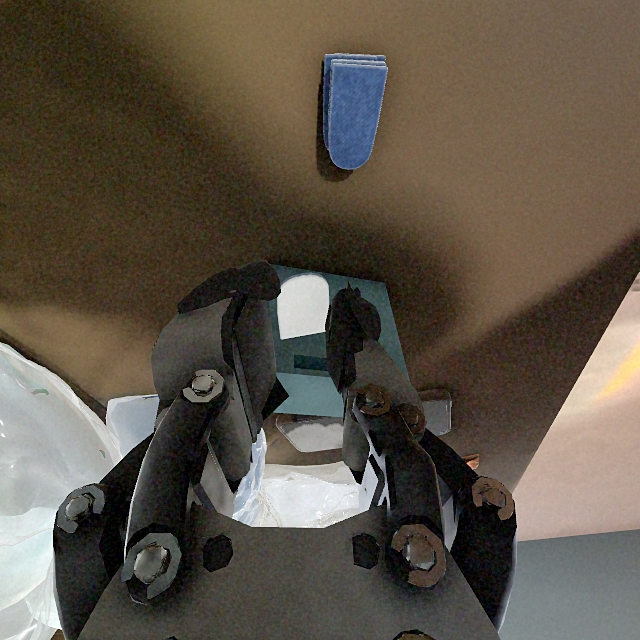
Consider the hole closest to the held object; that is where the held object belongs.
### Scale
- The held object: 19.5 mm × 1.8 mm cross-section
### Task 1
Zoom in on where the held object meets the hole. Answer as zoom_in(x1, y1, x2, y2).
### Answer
zoom_in(180, 220, 390, 430)
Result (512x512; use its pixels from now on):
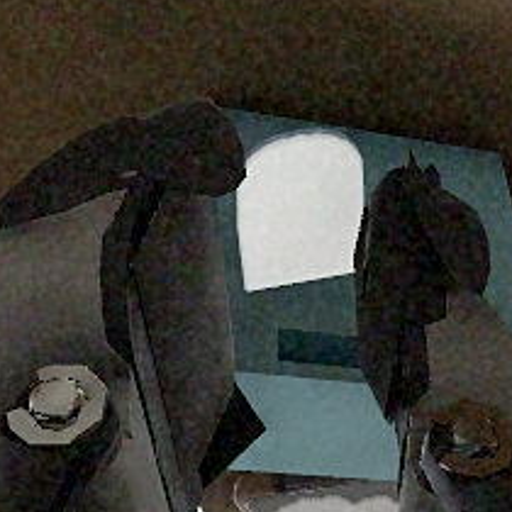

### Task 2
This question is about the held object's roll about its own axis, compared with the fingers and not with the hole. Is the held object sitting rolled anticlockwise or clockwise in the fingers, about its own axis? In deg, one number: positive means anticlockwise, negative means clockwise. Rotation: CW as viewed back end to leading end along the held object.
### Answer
+12

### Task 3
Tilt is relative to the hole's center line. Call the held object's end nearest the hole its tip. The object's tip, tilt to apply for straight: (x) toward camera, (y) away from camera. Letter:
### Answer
x

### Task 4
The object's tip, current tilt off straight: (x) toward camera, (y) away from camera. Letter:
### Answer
y

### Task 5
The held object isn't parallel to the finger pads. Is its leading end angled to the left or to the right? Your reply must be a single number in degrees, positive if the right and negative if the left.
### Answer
-1

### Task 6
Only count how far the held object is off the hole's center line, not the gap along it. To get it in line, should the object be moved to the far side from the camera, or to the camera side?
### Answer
To the far side from the camera, 7.8 mm.

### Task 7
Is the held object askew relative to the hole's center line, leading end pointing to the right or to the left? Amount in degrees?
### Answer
Right, 10°

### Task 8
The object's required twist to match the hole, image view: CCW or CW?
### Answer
CW

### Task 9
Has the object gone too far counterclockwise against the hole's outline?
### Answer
Yes

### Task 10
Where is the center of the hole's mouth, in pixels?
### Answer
(341, 350)

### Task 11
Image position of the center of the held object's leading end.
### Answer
(302, 277)

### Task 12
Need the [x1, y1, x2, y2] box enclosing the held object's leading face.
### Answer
[244, 263, 360, 292]

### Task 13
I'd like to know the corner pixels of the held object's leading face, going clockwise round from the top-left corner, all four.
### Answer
(244, 283), (358, 263), (360, 271), (245, 292)

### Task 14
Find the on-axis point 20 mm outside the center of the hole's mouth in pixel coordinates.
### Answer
(370, 287)

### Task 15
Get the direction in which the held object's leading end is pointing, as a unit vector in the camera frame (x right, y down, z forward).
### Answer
[-0.02, 0.54, 0.84]

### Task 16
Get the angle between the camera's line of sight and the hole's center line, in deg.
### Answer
37°

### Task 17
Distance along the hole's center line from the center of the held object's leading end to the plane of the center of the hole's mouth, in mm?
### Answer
24.5 mm

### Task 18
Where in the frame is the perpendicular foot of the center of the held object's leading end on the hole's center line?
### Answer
(377, 271)

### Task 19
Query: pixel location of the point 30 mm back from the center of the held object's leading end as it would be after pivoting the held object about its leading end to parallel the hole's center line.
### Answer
(350, 146)

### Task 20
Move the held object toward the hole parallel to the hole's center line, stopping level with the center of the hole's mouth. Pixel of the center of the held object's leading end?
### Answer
(273, 358)
